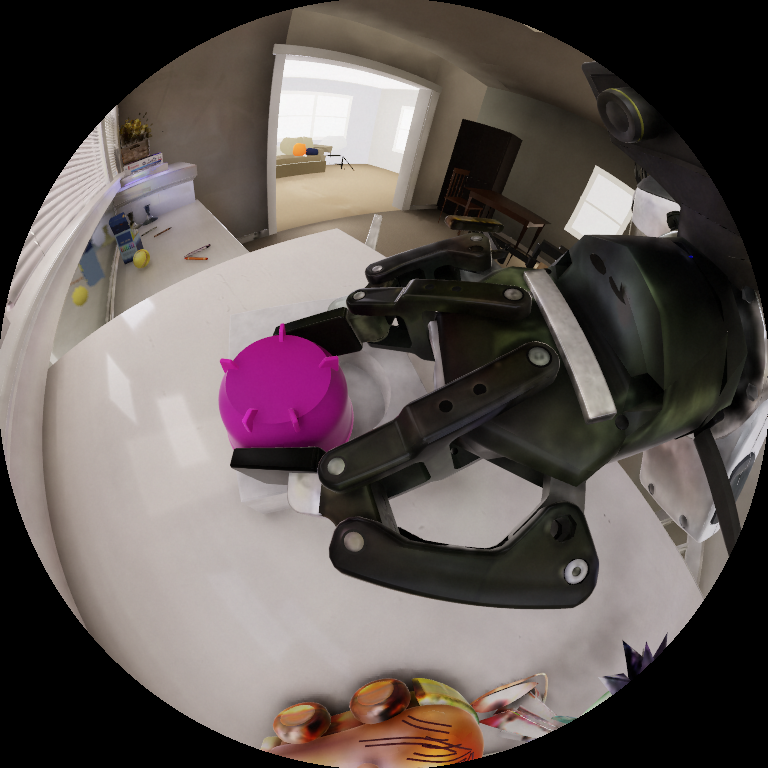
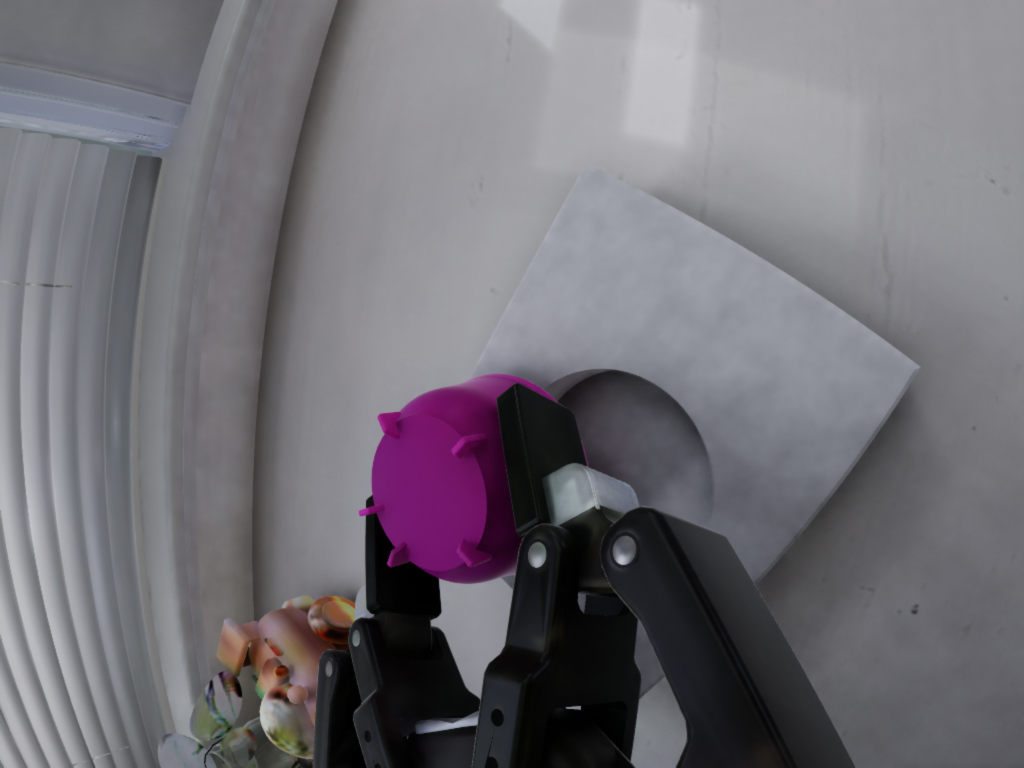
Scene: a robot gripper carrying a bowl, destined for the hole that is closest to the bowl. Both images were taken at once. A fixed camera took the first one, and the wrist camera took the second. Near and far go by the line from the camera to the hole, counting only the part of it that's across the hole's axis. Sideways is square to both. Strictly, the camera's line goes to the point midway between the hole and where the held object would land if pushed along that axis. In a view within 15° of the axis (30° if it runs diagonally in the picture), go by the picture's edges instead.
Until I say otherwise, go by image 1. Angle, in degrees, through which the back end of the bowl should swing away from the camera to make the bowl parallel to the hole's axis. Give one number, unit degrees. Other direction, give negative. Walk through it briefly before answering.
If it were straight, the bowl would be seen about 29° from end-on
It's seen about 29° from end-on
Its back end leans 29 - 29 = 0°
So: 0
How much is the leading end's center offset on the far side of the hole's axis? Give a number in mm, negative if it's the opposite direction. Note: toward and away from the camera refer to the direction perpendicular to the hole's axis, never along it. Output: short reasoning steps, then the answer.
Image 1: leading end at (288, 415), hole at (330, 386)
Image 2: leading end at (498, 476), hole at (599, 484)
Let g be the gap along the axis, d the offset away from image 1's camera, and s the offset to the right in image 1
s ≈ -22.2 mm
In image 1 it looks -13.8 mm out along the axis: 0.56 g + 0.82 d + 0.12 s = -13.8
In image 2 it looks 26.1 mm out along the axis: 0.46 g - 0.82 d - 0.33 s = 26.1
Solving: g = 7.5 mm, d = -18.7 mm
So: -18.7
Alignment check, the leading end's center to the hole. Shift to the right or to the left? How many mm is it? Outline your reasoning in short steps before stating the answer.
Leading end at (288, 415), hole at (330, 386)
Gap along the axis ≈ 7.3 mm
Pushed straight in, it lands at (290, 423)
Its miss has a component of 44.0 px to the left
Scale that way ≈ 1.98 px/mm
Offset = 44.0 / 1.98 = 22.2 mm
So: Right, 22.2 mm
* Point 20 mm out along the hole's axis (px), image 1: (331, 362)
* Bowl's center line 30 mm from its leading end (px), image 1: (277, 376)
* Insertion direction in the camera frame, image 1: [-0.17, 0.57, 0.80]
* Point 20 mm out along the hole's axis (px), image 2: (565, 499)
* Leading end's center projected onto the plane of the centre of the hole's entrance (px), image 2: (512, 472)
